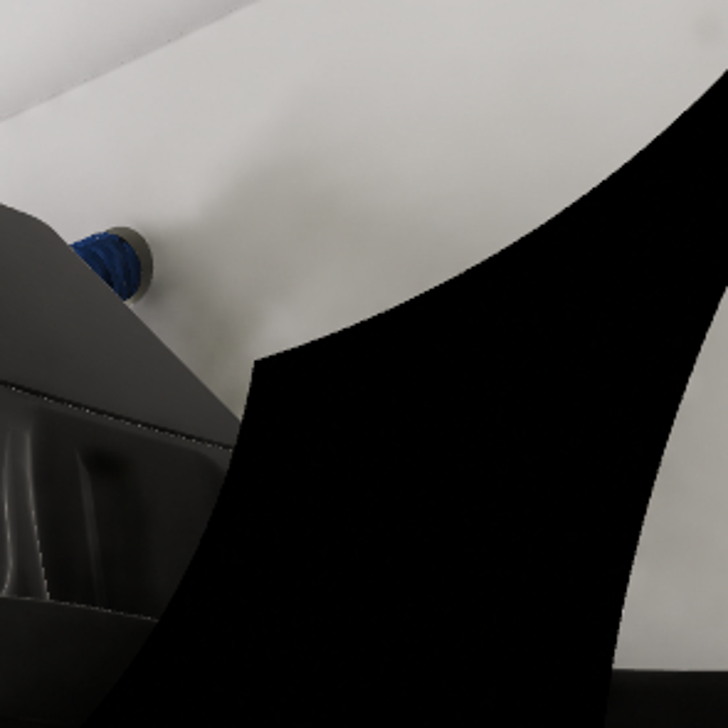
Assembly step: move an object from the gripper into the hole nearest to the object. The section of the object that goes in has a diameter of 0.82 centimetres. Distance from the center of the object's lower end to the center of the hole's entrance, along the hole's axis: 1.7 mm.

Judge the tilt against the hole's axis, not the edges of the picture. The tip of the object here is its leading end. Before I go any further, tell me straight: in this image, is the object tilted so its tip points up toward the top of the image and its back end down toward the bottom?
Yes

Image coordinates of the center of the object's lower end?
(109, 267)

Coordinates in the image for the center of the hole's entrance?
(118, 267)

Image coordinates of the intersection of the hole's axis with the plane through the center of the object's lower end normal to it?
(109, 267)

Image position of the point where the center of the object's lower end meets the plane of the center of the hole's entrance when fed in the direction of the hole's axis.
(118, 267)

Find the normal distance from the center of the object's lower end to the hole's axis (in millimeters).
0.1
